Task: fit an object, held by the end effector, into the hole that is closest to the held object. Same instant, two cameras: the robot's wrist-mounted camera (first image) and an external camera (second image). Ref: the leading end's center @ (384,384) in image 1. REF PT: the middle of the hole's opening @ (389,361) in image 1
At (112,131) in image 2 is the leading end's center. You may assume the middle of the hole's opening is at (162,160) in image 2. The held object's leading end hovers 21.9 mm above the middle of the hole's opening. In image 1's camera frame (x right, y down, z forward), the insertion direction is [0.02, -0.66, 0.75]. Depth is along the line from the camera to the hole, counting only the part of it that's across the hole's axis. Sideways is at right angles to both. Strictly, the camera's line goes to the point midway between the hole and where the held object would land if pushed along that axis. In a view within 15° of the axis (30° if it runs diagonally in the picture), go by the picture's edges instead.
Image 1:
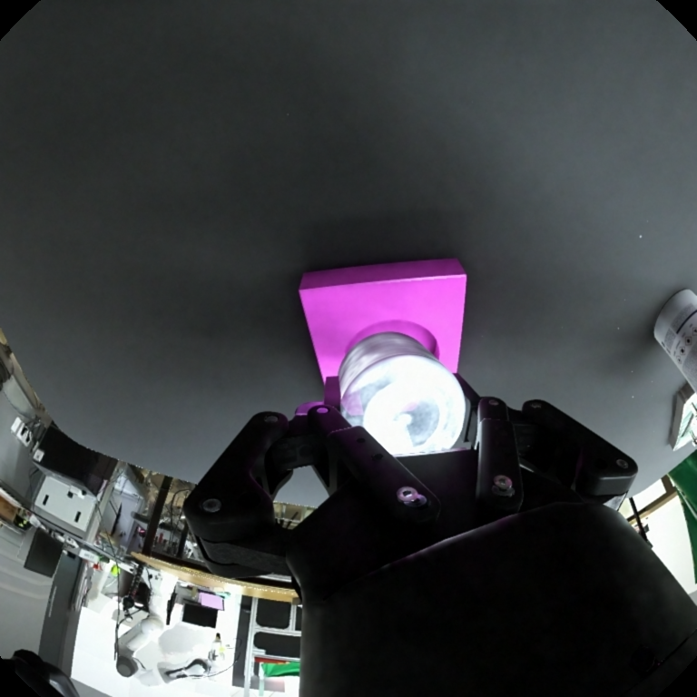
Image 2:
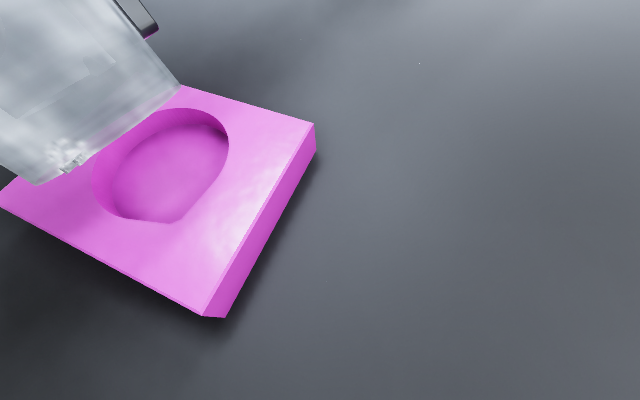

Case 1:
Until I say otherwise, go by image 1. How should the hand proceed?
Swing the object's rear end 7 degrees left and 27 degrees to the far side, pivoting on its leading end. Move the object 4.1 mm right and 2.7 mm to the far side. Then guide it straight in.
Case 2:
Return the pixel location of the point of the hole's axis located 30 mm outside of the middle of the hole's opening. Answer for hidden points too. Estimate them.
(393,397)
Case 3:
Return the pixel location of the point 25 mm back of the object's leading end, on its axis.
(391,401)
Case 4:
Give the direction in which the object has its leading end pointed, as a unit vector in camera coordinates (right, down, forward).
[-0.04, -0.24, 0.97]
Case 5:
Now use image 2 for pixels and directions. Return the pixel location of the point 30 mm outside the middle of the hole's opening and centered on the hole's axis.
(107,107)
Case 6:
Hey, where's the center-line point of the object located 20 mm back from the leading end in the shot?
(51,78)
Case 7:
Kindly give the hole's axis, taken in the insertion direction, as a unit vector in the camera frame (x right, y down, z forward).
[0.05, 0.46, 0.89]
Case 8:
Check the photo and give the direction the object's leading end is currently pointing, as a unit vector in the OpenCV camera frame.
[0.41, 0.66, 0.64]
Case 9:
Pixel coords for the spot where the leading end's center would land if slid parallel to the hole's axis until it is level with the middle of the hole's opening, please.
(151,165)
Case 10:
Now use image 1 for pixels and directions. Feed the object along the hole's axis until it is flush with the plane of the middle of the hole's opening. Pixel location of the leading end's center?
(382,359)
